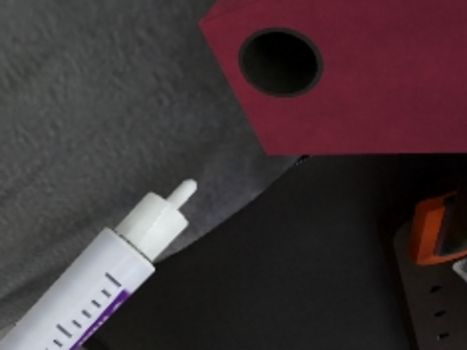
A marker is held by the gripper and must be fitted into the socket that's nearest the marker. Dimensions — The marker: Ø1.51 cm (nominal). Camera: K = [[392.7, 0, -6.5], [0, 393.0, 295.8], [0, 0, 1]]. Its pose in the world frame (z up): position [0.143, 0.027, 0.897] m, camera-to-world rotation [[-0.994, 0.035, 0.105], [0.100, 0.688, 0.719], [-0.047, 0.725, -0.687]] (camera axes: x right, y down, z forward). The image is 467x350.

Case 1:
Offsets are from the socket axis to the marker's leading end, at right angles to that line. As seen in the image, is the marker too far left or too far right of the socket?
Too far right

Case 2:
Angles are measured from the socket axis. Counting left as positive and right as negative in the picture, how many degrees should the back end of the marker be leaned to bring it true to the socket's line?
-3°

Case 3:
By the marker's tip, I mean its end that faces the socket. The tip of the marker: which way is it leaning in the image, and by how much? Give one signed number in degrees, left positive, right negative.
-3°

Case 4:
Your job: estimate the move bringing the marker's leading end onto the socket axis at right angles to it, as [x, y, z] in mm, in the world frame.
[1.9, -0.8, -1.6]

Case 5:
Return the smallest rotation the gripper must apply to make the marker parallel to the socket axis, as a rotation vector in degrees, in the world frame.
[9, -7, -5]

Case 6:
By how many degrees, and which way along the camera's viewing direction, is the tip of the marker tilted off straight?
12° toward the camera

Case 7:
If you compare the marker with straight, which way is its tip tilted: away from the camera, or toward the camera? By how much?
Toward the camera, 12 degrees

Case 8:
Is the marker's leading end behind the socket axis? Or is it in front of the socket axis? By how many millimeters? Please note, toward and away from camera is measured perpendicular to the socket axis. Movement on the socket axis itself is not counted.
0 mm

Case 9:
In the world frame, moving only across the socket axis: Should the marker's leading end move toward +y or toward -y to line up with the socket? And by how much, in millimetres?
-y, 1 mm

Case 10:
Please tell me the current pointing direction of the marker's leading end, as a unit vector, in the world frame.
[-0.69, -0.62, -0.39]
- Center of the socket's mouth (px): [277, 64]
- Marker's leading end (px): [194, 181]
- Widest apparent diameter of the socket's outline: 76 px
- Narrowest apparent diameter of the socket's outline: 61 px
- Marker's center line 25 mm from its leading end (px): [114, 265]
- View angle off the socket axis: 50°
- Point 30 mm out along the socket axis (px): [188, 169]
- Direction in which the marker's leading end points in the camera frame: [0.64, -0.73, -0.25]
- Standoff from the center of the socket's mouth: 32 mm
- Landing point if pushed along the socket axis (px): [288, 70]
